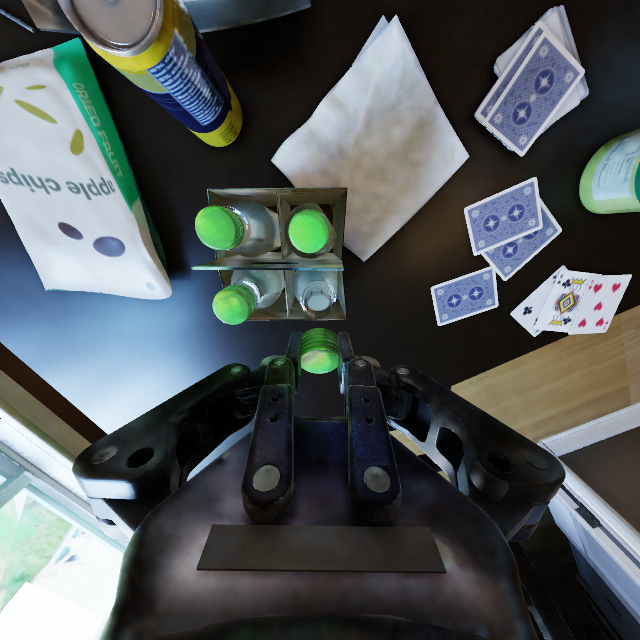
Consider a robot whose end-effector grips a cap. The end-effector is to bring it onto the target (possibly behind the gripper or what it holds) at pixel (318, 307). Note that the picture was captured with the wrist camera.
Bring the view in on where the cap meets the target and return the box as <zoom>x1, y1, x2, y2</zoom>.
<zoom>260, 270, 370, 380</zoom>
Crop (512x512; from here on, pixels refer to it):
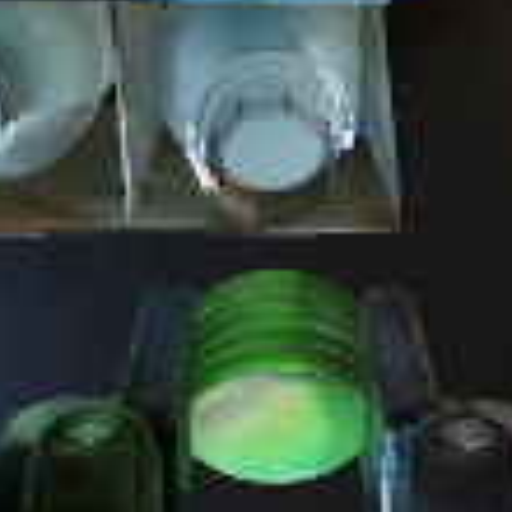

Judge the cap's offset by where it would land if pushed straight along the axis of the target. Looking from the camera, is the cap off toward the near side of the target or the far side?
Far side

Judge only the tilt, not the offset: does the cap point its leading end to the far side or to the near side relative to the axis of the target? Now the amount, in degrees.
near side, 24°

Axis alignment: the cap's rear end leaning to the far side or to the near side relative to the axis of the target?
far side

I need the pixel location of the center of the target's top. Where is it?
[272, 173]

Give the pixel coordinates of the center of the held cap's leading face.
[274, 330]

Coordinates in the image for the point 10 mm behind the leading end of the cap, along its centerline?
[276, 386]

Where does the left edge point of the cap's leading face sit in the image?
[184, 333]

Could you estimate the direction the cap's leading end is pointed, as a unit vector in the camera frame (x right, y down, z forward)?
[-0.03, -0.71, 0.71]

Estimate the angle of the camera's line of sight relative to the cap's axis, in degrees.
50°

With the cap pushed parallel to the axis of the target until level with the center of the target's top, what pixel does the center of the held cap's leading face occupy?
[272, 288]

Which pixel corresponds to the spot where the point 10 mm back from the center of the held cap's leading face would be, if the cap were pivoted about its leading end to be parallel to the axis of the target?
[276, 362]

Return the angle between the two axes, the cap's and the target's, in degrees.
24°
